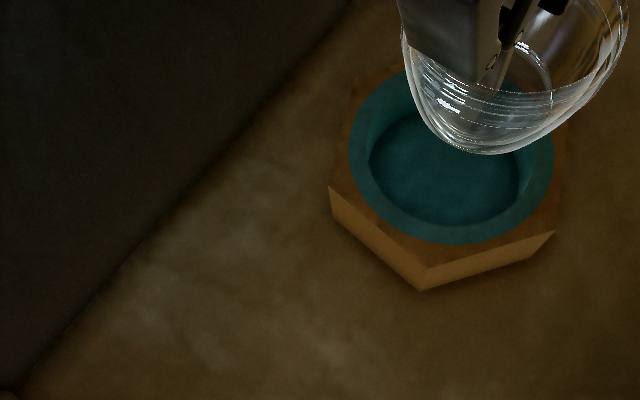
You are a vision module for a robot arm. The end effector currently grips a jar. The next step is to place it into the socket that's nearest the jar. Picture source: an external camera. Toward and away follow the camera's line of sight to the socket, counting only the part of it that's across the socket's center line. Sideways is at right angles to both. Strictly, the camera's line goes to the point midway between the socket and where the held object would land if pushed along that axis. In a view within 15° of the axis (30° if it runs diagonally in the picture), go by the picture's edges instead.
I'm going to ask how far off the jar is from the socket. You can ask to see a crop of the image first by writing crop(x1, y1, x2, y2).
crop(250, 0, 640, 390)
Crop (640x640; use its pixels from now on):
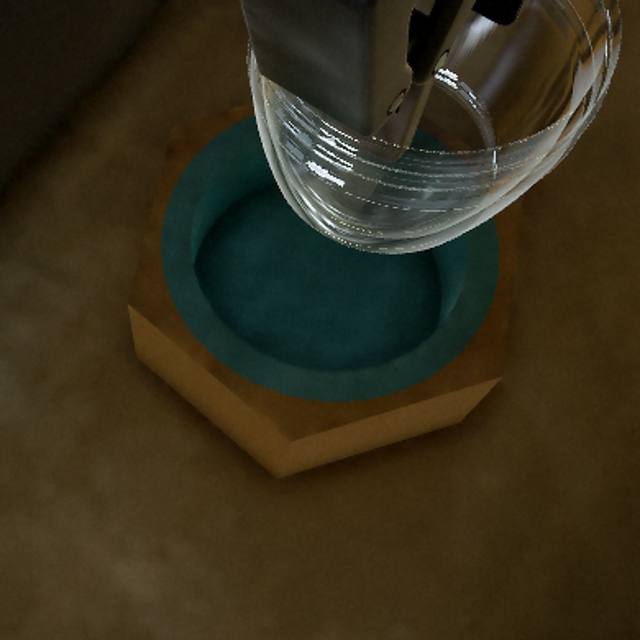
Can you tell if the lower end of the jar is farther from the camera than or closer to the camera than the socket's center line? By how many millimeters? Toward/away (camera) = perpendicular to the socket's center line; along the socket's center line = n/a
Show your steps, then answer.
Lower end at (381, 157), socket at (327, 242)
Gap along the axis ≈ 12.2 mm
Pushed straight in, it lands at (374, 178)
Its miss has a component of 73.7 px farther from the camera
Scale that way ≈ 2.92 px/mm
Offset = 73.7 / 2.92 = 25.2 mm
Final answer: farther, 25.2 mm
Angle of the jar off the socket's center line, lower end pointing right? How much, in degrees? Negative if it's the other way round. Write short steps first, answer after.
Lower end at (381, 157)
10 mm back along its center line: (389, 138)
If it were straight, that would be at (388, 139)
The difference has a component of 0.7 px right
At about 3.58 px/mm, that's 0.7 / 3.58 = 0.2 mm
Its tail end leans asin(0.2 / 10) = 1° that way, so its lower end points left
Final answer: -1
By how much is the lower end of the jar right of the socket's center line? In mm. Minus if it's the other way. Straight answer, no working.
+7.7
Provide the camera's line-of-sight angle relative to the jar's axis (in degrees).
34°
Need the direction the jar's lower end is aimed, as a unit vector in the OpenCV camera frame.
[0.05, 0.38, 0.92]
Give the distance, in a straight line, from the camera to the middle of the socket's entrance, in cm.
29.9 cm
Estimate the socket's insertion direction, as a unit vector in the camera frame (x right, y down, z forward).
[0.08, 0.36, 0.93]
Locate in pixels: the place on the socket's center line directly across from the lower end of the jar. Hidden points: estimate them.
(332, 223)
